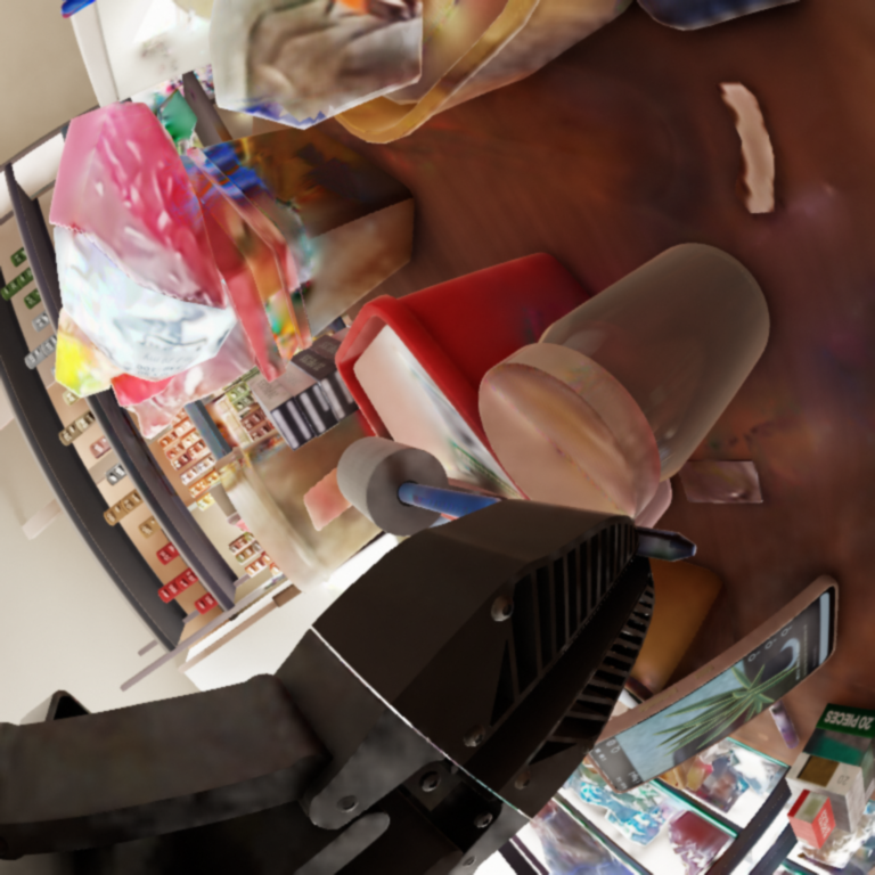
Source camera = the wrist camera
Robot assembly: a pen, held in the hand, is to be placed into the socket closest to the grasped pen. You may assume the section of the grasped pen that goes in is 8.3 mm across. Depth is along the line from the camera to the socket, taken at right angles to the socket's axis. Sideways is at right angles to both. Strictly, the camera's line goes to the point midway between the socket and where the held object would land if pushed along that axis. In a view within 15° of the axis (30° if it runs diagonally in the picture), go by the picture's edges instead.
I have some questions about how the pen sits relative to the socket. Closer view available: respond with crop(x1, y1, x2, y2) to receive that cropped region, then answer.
crop(340, 420, 460, 540)
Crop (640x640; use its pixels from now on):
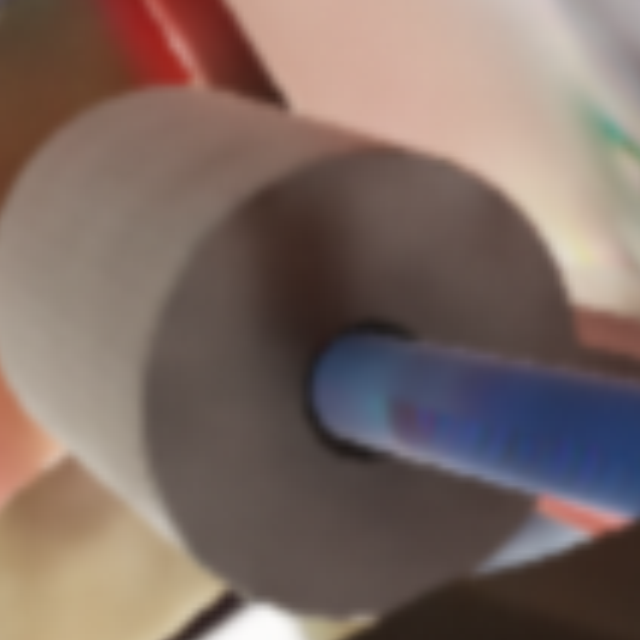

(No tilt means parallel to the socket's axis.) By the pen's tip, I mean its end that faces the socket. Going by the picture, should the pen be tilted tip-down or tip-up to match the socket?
tip-up

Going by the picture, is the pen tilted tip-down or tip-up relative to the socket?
tip-down

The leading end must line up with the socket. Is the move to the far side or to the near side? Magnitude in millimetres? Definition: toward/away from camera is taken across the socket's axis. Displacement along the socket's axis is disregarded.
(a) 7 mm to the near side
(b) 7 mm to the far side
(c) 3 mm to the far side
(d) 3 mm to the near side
c

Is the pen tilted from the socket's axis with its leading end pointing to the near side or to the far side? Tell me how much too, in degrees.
4° to the near side

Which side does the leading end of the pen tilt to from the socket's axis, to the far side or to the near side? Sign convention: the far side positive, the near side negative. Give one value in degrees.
-4
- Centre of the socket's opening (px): (369, 390)
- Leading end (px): (342, 382)
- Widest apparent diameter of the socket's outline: 145 px
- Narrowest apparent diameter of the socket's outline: 126 px
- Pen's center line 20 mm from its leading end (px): (491, 417)
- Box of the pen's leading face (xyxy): [303, 336, 381, 427]
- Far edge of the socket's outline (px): (425, 421)
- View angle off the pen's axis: 31°
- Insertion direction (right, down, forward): [-0.46, -0.10, 0.88]
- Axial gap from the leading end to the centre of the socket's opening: 1 mm
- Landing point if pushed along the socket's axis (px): (337, 379)
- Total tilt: 9°
